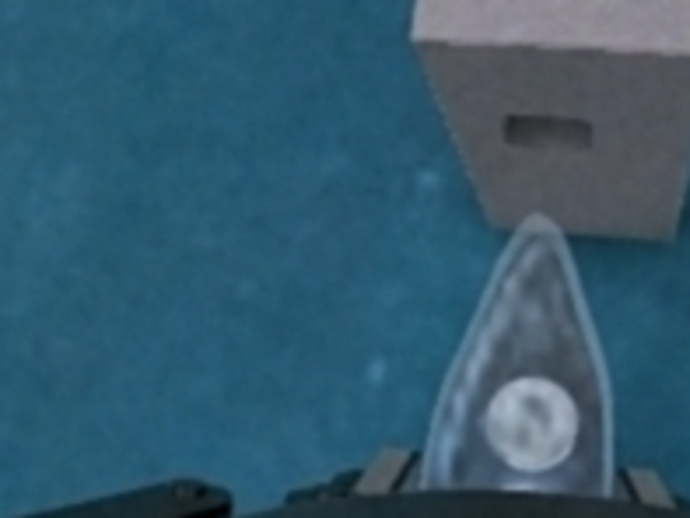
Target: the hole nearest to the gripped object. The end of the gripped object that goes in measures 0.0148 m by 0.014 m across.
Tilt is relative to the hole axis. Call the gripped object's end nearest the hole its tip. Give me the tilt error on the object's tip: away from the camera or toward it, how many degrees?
Away from the camera, 15°
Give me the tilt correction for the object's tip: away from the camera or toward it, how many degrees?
Toward the camera, 15°
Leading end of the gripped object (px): x=538, y=225
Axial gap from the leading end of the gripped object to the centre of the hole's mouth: 20.4 mm
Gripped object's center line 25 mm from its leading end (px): x=528, y=335
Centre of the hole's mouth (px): x=546, y=133
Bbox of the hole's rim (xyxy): [496, 114, 593, 151]
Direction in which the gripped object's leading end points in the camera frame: [0.09, -0.88, 0.47]
